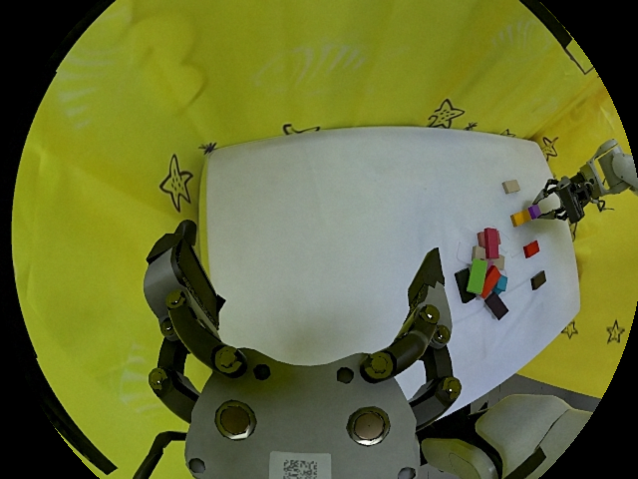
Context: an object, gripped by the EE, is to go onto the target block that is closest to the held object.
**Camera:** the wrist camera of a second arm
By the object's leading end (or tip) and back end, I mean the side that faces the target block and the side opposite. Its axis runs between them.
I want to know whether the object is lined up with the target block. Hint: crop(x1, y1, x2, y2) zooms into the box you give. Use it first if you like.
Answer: crop(460, 160, 560, 260)
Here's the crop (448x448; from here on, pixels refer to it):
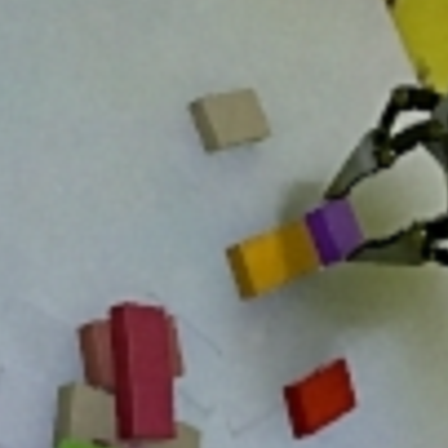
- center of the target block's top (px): (287, 253)
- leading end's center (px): (326, 232)
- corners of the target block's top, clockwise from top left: (238, 242), (314, 213), (331, 263), (257, 296)
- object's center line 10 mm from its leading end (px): (340, 225)
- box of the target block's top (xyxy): [238, 213, 331, 296]
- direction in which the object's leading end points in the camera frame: [-0.23, 0.28, 0.93]
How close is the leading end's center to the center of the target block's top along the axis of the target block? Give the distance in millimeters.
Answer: Hard to tell at this size: roughly 0 to 54 mm. A closer look would help.
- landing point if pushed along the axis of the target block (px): (301, 242)
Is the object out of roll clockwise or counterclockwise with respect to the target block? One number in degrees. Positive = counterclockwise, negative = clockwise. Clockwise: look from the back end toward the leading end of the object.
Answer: 4.2
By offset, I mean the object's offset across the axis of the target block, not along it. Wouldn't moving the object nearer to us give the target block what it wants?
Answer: Yes
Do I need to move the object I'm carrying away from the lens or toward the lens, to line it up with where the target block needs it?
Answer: I need to move it toward the lens.
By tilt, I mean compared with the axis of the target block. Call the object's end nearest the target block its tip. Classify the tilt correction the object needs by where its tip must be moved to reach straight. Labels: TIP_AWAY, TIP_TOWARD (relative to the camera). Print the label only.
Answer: TIP_AWAY
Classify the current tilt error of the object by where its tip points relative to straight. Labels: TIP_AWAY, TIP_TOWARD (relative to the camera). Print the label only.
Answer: TIP_TOWARD
